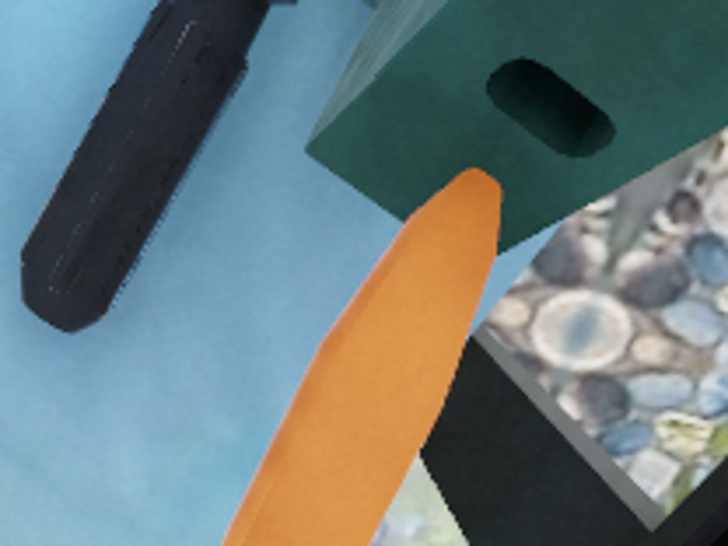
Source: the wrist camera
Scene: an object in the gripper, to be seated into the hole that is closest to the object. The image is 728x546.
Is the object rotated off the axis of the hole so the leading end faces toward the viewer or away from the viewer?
Away

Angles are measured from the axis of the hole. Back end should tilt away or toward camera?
away

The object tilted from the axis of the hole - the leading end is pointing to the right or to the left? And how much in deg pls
0°

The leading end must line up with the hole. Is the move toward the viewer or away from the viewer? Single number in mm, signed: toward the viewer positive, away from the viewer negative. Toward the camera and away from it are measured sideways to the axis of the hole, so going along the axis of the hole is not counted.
7.0

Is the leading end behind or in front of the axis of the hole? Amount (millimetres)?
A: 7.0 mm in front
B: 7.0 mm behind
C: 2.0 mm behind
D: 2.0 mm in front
B

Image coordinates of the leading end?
(479, 185)

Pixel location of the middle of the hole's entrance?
(550, 110)

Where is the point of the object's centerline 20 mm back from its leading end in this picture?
(407, 324)

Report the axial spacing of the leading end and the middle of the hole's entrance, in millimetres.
7.5

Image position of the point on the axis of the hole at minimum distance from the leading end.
(521, 165)

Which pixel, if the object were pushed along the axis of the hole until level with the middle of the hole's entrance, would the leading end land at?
(506, 132)

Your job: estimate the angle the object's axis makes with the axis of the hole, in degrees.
2
